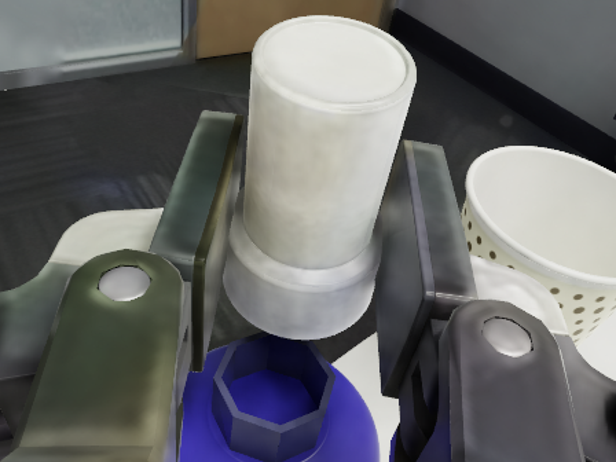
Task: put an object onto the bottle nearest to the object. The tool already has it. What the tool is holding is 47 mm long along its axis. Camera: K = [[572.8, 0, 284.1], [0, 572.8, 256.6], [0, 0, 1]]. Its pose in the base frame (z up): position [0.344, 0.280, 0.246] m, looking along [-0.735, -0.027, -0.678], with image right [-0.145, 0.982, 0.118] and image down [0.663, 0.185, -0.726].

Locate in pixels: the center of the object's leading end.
(298, 275)
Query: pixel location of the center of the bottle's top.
(275, 376)
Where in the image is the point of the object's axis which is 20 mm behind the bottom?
(310, 203)
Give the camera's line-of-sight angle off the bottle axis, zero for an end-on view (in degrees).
36
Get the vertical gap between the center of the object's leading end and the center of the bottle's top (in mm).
13.5
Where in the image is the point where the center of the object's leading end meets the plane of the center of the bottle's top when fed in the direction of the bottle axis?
(289, 321)
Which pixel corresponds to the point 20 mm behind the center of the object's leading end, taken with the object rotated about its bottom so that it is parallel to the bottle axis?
(314, 192)
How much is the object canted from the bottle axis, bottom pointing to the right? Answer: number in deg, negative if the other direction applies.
1
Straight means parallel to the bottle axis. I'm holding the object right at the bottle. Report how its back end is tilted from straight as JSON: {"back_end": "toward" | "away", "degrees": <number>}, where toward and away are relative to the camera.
{"back_end": "toward", "degrees": 8}
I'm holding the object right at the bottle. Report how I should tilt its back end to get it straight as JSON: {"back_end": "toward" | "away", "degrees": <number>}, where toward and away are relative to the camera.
{"back_end": "away", "degrees": 8}
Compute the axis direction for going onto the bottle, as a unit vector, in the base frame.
[0.00, 0.00, -1.00]
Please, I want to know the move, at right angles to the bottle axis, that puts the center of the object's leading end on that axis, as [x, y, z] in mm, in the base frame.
[14.3, -0.7, 0.0]
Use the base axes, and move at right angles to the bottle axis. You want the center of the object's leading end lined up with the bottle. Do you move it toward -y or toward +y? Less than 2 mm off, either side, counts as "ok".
ok
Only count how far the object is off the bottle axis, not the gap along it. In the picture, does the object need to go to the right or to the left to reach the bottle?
It needs to go to the left.
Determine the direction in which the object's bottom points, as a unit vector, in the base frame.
[-0.15, 0.01, -0.99]
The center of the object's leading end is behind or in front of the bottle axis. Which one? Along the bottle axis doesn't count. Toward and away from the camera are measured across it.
behind
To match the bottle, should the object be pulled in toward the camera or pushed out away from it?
Pulled in
